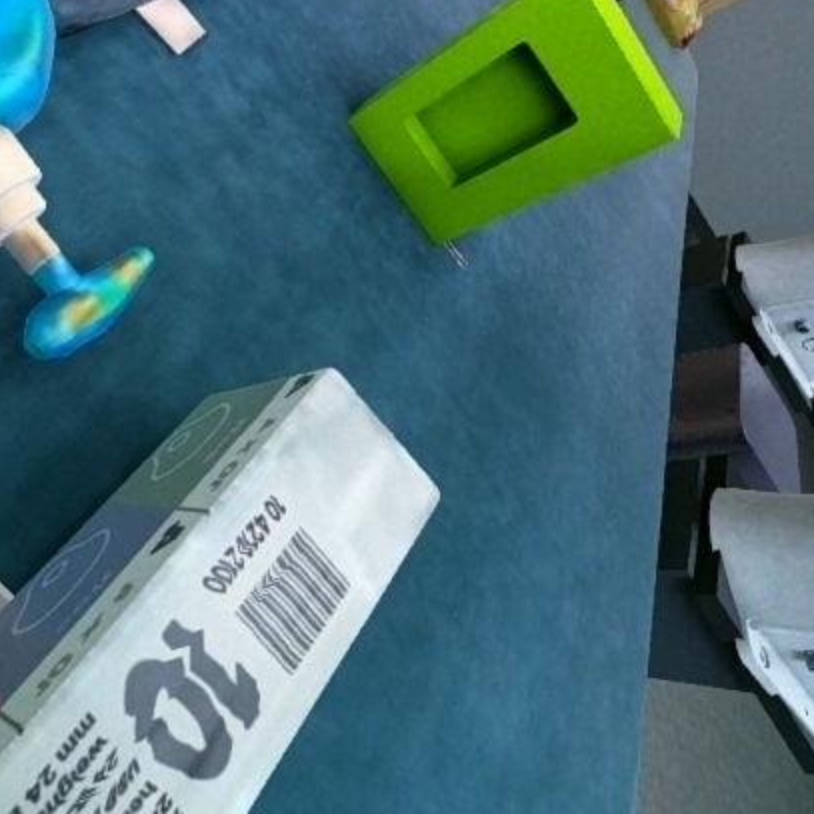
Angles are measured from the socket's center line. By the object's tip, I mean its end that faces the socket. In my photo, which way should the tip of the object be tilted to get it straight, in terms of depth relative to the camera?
Away from the camera
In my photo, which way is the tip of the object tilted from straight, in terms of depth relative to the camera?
Toward the camera
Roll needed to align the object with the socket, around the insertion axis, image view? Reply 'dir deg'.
cw 2.2
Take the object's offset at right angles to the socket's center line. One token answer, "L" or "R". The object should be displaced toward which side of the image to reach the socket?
L
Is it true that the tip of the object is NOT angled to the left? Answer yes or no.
yes
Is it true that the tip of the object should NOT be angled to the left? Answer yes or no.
no
